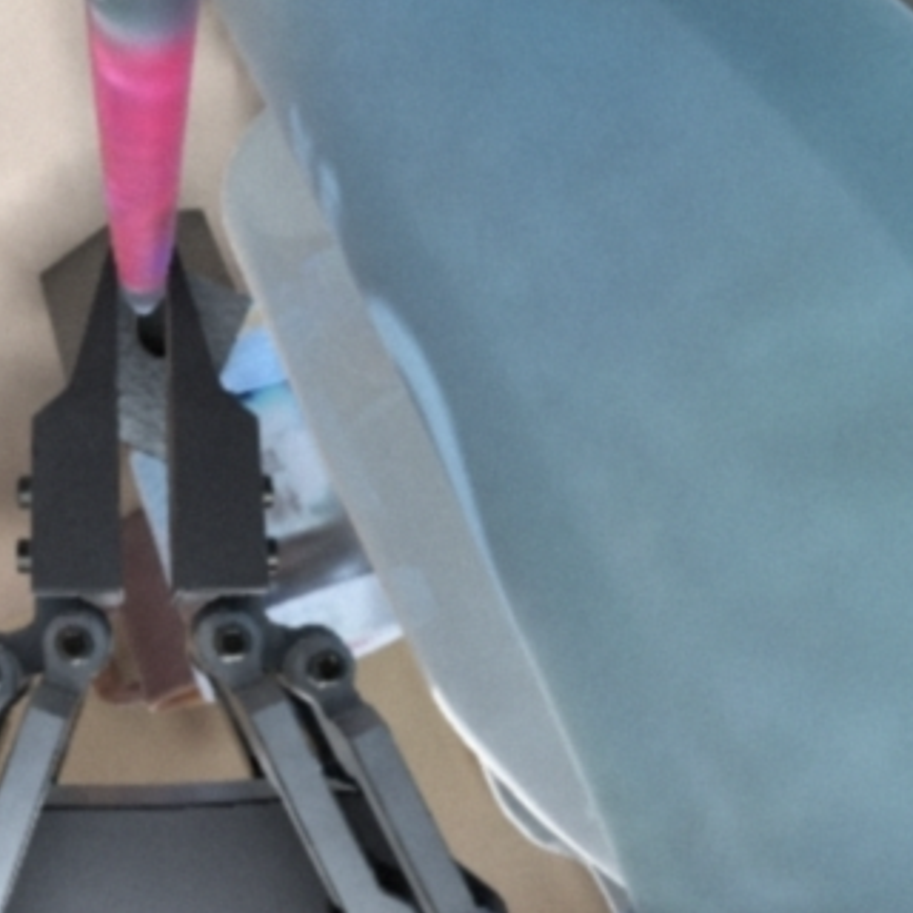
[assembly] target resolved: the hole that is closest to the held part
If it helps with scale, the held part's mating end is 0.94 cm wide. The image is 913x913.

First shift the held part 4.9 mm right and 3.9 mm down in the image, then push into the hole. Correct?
No. Swing the held part's rear end 9° down in the image, pivoting on its leading end. Then make that move, and push it straight in.
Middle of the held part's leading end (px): (143, 304)
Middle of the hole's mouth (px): (166, 323)
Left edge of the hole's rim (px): (132, 323)
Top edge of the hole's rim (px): (167, 289)
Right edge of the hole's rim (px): (200, 323)
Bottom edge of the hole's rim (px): (166, 357)
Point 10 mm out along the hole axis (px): (167, 321)
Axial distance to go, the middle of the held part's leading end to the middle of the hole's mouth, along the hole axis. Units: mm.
Can't tell exactly from nearly end-on: roughly 0 to 10 mm. A side view would help.
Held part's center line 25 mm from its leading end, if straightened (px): (140, 294)
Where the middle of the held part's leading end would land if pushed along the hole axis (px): (143, 304)
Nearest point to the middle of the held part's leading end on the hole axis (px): (166, 322)
